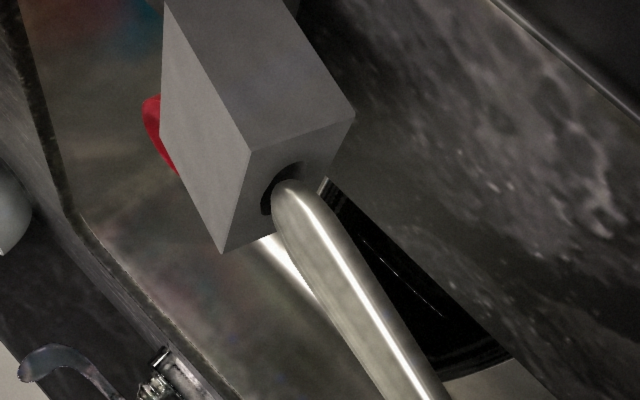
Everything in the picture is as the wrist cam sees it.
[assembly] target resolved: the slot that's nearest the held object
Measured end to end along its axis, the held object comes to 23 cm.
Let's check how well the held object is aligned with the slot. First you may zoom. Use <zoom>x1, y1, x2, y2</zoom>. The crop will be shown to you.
<zoom>110, 60, 430, 380</zoom>
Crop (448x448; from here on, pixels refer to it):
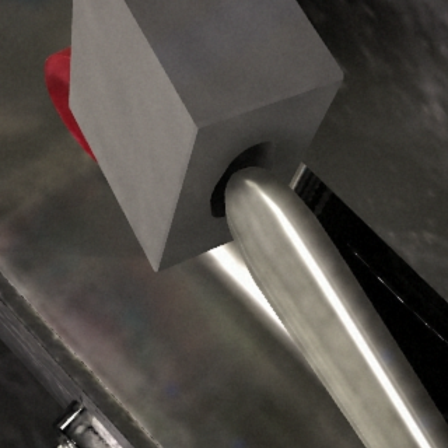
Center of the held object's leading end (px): [233, 175]
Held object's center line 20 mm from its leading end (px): [311, 292]
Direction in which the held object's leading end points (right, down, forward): [-0.54, -0.80, 0.27]
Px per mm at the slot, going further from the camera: 2.3
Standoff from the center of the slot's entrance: 2 mm
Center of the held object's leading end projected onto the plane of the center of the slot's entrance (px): [228, 165]
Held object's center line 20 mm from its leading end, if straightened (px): [303, 295]
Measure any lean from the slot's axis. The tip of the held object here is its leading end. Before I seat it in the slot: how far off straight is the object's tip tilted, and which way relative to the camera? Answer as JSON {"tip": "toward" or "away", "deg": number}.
{"tip": "toward", "deg": 2}
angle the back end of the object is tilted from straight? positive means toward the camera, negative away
-2°
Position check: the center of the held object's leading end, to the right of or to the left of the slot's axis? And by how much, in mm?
1 mm left
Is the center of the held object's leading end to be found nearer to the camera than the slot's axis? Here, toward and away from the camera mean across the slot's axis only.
Yes
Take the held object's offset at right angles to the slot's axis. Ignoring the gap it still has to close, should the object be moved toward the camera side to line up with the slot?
No
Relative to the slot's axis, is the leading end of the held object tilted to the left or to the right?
Left
